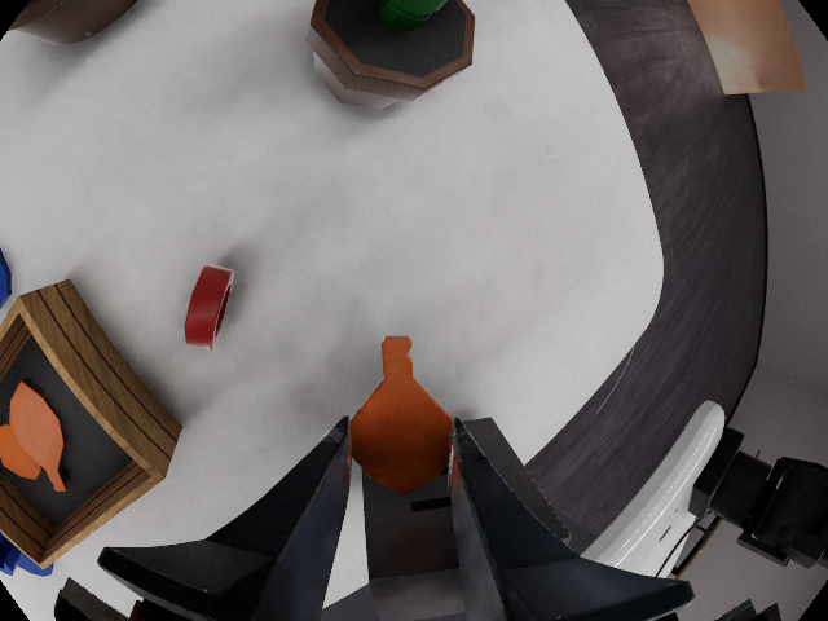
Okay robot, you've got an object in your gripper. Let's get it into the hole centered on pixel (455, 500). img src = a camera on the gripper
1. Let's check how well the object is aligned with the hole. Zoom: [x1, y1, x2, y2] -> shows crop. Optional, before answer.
[220, 240, 510, 530]
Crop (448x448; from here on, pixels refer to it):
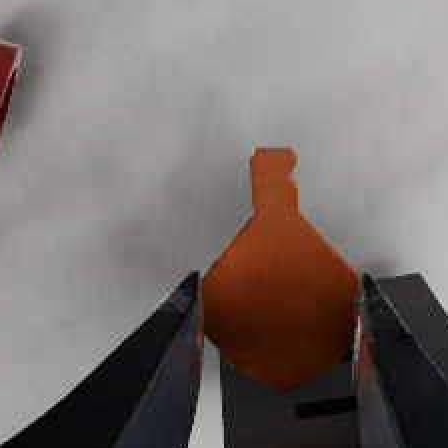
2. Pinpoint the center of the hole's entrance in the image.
(363, 401)
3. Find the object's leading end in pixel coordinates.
(285, 390)
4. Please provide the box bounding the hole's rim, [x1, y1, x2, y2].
[293, 382, 431, 419]
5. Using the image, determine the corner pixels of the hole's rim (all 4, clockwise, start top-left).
(293, 404), (424, 382), (431, 395), (296, 419)
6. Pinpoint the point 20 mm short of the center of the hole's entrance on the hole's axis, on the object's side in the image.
(366, 338)
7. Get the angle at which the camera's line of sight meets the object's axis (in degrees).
44
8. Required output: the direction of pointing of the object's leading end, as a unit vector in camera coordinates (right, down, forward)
[0.03, 0.96, 0.27]
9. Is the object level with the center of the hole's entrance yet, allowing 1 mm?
No
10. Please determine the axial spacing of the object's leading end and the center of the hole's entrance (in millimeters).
6.6
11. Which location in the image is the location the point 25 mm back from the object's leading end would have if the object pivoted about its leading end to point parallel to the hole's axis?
(279, 303)
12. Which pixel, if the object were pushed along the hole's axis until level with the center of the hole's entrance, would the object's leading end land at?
(287, 409)
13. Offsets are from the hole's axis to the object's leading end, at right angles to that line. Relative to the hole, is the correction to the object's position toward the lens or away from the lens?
Away from the lens
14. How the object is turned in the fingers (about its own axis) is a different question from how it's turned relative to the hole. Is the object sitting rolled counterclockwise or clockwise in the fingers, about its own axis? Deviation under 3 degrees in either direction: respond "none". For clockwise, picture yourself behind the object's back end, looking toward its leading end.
none
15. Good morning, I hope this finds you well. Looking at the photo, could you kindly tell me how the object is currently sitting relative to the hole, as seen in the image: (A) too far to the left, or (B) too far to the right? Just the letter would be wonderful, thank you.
A
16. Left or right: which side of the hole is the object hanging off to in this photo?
left
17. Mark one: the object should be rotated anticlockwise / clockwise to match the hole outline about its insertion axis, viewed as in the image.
anticlockwise
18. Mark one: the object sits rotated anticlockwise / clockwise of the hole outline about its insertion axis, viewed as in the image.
clockwise
